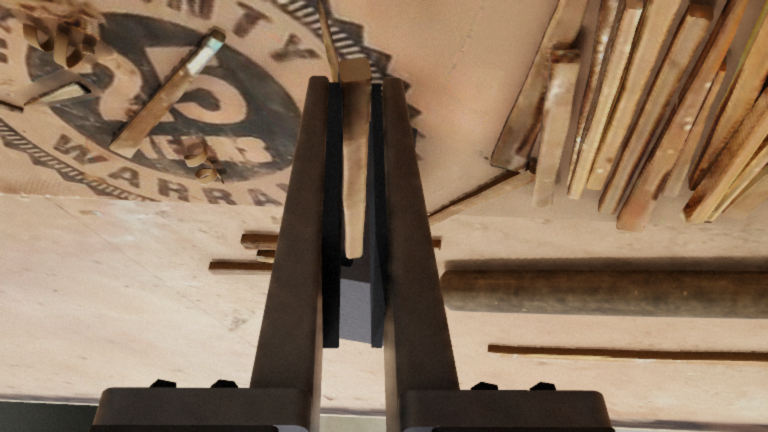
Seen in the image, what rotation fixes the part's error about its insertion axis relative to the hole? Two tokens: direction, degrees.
clockwise 20
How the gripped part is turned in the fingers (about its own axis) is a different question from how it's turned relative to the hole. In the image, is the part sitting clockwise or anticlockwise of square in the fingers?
anticlockwise
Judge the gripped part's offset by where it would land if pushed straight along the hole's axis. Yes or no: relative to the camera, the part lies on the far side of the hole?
No
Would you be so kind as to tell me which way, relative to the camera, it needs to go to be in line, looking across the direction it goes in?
Away from the camera
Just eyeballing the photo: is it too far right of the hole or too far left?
It's too far right.
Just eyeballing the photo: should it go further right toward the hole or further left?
It should go further left.
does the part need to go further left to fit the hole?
yes
